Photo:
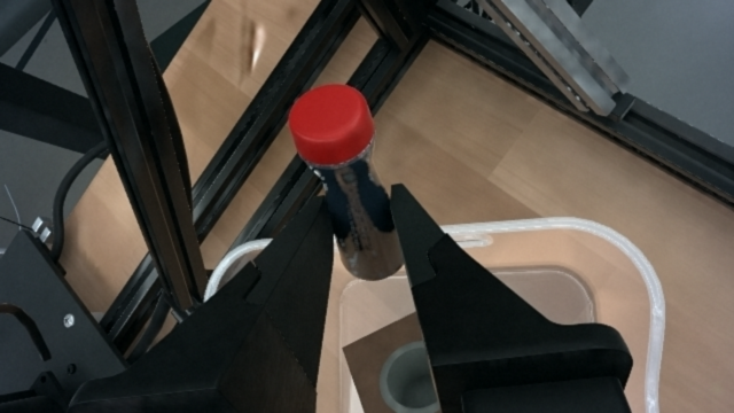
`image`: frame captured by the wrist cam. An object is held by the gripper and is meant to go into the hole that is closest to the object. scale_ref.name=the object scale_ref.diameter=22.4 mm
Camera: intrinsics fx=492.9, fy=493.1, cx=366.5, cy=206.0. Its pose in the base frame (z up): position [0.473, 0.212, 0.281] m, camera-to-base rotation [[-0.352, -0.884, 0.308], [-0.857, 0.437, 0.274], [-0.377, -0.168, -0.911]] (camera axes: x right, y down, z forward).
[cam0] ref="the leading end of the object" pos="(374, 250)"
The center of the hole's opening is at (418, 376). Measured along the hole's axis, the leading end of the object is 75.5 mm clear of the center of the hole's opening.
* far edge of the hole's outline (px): (406, 351)
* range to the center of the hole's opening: 21.7 cm
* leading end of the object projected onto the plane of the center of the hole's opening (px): (429, 371)
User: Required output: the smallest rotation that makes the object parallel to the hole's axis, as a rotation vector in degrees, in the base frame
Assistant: [-3, 15, 6]
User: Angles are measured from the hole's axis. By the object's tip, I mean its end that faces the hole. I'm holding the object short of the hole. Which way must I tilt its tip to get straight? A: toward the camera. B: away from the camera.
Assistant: A
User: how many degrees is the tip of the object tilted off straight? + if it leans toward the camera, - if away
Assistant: -16°
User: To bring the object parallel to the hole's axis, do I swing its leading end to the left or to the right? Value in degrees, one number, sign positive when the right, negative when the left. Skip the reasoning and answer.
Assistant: 2
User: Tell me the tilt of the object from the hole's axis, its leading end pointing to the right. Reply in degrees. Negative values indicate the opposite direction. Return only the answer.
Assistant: -2
